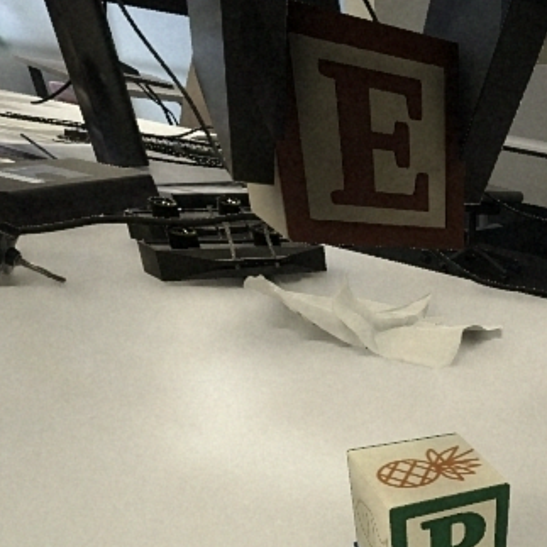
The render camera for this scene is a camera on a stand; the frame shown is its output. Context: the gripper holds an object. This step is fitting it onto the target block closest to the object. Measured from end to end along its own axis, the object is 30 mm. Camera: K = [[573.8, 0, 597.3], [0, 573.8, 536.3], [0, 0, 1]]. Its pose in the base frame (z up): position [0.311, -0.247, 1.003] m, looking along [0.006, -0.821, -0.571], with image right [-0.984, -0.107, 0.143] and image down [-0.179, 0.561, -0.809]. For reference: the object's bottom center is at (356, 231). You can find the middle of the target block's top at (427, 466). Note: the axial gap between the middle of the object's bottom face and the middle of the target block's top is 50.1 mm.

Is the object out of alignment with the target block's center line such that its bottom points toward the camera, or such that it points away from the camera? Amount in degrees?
Toward, 1 degree
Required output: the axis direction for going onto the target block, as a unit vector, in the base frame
[0.00, 0.00, -1.00]
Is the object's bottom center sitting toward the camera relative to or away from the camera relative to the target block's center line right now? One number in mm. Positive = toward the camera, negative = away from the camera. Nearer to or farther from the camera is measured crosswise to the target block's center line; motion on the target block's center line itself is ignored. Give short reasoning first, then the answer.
Bottom at (356, 231), target block at (427, 466)
Gap along the axis ≈ 50.1 mm
Pushed straight on, it lands at (377, 467)
Its miss has a component of 0.5 px toward the camera
Scale that way ≈ 2.06 px/mm
Offset = 0.5 / 2.06 = 0.2 mm
So: 0.2
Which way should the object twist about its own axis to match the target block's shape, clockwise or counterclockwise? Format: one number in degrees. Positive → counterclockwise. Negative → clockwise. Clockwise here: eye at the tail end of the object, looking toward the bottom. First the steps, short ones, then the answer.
Across its bottom, its midline runs from (268, 226) to (432, 236)
Matched to the target block, that would run from (268, 226) to (432, 235)
So it's rolled about 0°
So: 0
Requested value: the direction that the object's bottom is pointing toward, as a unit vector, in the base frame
[-0.01, 0.02, -1.00]
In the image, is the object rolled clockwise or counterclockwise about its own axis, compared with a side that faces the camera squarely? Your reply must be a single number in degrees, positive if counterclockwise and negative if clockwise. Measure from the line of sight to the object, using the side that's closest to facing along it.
17
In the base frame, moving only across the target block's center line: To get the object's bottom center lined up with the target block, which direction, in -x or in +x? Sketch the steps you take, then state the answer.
Move right ≈ 11.6 mm, along [-0.92, -0.39, 0.00]
Move away from the camera ≈ 0.2 mm, along [0.39, -0.92, 0.00]
x: 11.6 × -0.92 + 0.2 × 0.39 = -10.6 mm
So: -x
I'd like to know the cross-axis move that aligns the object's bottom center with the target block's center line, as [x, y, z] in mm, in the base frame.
[-10.6, -4.7, 0.0]
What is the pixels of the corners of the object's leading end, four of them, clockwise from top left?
(250, 212), (404, 223), (464, 251), (289, 243)
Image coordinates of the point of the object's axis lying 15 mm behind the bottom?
(348, 134)
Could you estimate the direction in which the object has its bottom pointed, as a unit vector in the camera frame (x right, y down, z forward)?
[-0.14, 0.82, 0.55]
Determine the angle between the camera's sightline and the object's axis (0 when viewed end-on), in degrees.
82 degrees
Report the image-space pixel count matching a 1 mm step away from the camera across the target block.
2.0
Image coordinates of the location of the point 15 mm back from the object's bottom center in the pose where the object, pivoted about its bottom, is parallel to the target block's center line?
(348, 134)
